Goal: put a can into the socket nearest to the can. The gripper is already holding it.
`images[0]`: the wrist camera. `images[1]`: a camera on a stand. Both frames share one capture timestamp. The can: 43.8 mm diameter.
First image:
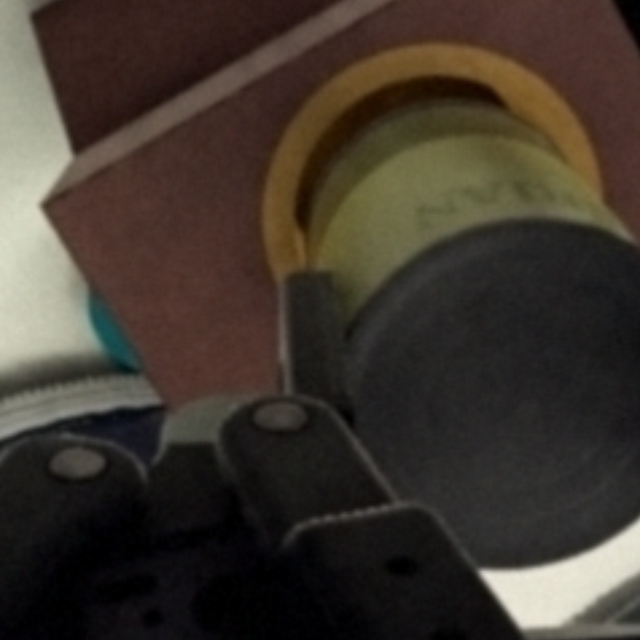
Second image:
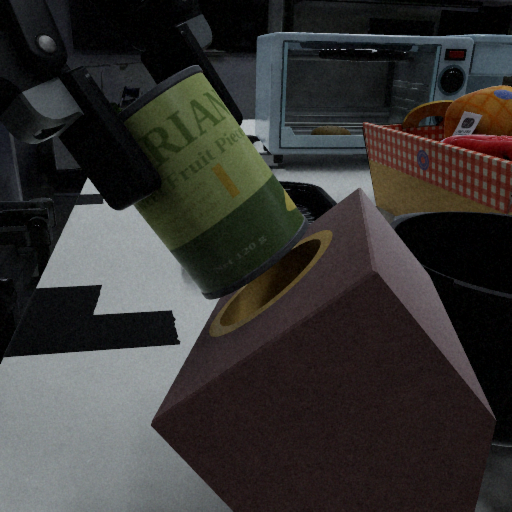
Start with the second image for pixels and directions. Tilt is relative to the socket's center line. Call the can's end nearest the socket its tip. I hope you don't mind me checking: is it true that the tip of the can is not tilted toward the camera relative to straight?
Yes

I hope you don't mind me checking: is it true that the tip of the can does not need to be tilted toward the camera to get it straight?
No

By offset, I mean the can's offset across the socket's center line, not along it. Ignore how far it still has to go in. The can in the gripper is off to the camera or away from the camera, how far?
To the camera, 1 mm.

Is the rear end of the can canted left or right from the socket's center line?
Right

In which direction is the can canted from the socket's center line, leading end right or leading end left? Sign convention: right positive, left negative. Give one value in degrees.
-3
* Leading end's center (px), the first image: (447, 238)
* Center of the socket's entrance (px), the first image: (435, 215)
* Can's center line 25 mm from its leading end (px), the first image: (473, 295)
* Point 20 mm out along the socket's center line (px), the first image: (454, 243)
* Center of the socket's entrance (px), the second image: (269, 281)
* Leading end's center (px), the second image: (255, 258)
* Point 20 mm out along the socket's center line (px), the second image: (232, 237)
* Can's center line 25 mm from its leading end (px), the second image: (212, 199)
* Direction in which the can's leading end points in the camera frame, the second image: [0.58, 0.78, 0.22]
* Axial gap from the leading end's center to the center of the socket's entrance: 9 mm
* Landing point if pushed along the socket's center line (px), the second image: (273, 278)
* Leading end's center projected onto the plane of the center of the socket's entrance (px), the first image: (439, 226)
